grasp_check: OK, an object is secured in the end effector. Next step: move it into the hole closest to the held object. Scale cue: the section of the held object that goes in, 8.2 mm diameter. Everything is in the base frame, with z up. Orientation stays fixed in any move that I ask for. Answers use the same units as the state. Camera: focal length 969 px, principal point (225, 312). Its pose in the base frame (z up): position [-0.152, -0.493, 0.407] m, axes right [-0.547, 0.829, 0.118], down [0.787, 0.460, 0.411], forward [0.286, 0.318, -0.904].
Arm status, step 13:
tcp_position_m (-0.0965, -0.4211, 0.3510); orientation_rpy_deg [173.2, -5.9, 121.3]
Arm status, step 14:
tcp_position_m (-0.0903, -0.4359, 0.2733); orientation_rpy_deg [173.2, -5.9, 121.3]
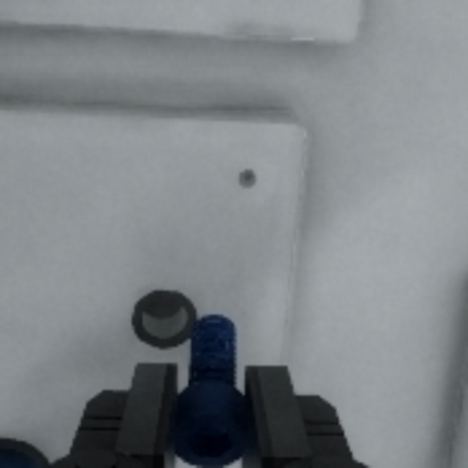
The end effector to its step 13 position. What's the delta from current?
(-0.0062, 0.0148, 0.0777)
